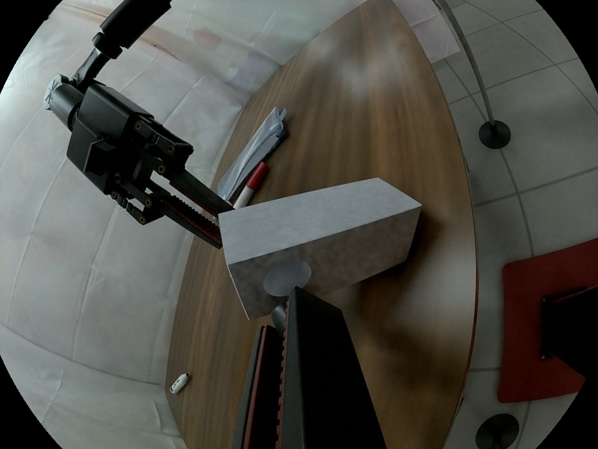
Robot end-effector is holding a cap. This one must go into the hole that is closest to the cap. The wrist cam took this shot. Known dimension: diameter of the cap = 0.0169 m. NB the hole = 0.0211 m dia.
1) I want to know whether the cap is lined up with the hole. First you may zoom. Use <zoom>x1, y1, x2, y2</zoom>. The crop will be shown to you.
<zoom>240, 220, 370, 350</zoom>
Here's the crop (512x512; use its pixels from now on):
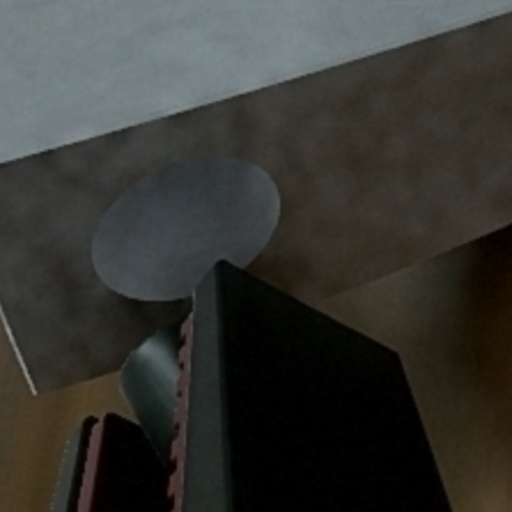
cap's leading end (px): [187, 352]
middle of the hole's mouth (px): [188, 233]
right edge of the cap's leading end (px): [253, 314]
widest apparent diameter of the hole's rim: 199 px
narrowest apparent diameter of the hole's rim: 129 px
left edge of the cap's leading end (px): [120, 389]
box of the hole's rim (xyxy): [92, 156, 280, 301]
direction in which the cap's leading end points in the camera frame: [-0.48, -0.56, 0.67]
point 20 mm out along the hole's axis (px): [262, 380]
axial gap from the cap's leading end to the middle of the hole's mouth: 6.3 mm
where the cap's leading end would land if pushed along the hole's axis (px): [168, 310]
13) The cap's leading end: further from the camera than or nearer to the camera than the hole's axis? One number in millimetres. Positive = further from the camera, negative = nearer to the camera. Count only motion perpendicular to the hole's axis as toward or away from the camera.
11.1
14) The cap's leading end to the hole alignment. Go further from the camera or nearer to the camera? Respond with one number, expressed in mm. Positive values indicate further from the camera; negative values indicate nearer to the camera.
-11.1
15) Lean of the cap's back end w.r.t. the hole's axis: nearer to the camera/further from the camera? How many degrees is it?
further, 7°
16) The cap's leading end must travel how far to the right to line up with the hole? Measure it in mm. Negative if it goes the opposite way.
5.6
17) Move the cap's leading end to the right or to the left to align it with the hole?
right
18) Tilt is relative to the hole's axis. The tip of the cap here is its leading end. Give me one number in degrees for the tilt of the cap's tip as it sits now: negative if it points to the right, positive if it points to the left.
+6°
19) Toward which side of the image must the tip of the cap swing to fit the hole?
Right
